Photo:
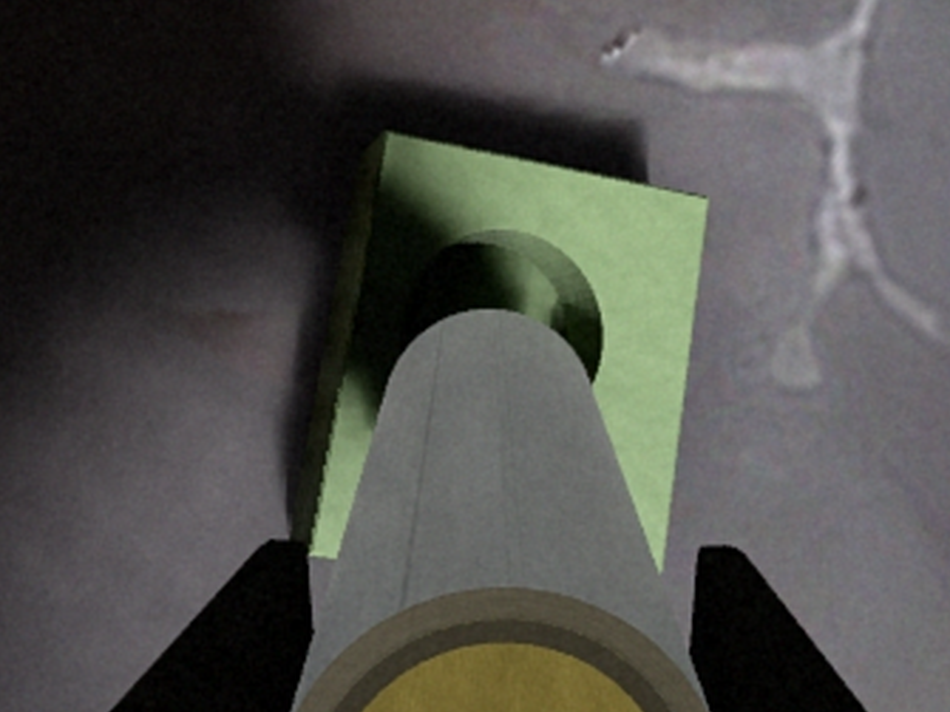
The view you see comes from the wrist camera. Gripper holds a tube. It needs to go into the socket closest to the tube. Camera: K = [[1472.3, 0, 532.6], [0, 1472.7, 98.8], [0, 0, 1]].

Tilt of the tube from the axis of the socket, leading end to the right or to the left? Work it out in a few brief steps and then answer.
Leading end at (489, 414)
50 mm back along its center line: (492, 525)
If it were straight, that would be at (600, 418)
The difference has a component of 102.2 px to the left
At about 9.24 px/mm, that's 102.2 / 9.24 = 11.1 mm
Its back end leans asin(11.1 / 50) = 13° that way, so its leading end points to the right
So: right

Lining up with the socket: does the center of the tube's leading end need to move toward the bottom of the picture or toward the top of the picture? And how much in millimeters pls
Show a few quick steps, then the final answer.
Leading end at (489, 414), socket at (502, 334)
Gap along the axis ≈ 5.0 mm
Pushed straight in, it lands at (480, 414)
Its miss has a component of 79.6 px toward the bottom of the picture
Scale that way ≈ 7.2 px/mm
Offset = 79.6 / 7.2 = 11.1 mm
So: 11.1 mm up

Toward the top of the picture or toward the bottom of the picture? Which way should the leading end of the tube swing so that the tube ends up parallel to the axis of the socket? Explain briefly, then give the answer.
Leading end at (489, 414)
50 mm back along its center line: (492, 525)
If it were straight, that would be at (600, 418)
The difference has a component of 107.1 px toward the bottom of the picture
At about 9.9 px/mm, that's 107.1 / 9.9 = 10.8 mm
Its back end leans asin(10.8 / 50) = 12° that way, so its leading end points toward the top of the picture
So: down
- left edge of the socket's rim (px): (398, 333)
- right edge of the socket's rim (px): (603, 336)
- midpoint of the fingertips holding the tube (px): (502, 607)
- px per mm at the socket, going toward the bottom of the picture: 7.1
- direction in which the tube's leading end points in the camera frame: [-0.04, -0.02, 1.00]
